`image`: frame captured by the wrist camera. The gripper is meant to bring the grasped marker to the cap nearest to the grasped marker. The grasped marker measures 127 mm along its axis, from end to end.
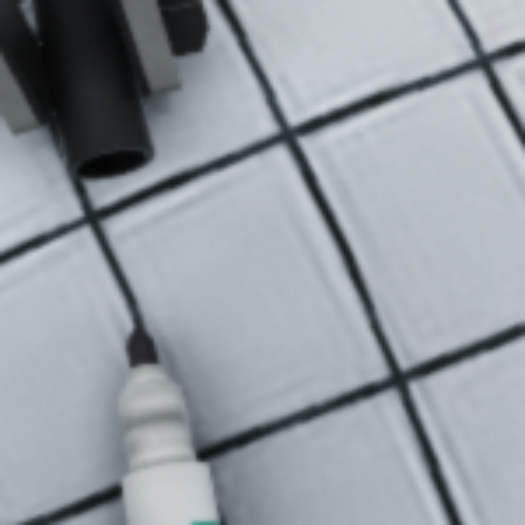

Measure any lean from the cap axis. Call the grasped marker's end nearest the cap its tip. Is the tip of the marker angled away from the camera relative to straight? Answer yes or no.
yes

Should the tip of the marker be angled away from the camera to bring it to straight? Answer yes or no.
no

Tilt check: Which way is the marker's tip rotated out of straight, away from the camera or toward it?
The tip is rotated 8° away from the camera.

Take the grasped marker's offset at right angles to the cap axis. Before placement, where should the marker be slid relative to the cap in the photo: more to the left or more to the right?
It should be slid more to the right.

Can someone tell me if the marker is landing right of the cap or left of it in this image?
It's landing left of it.

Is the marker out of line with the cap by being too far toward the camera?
No

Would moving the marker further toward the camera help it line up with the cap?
Yes
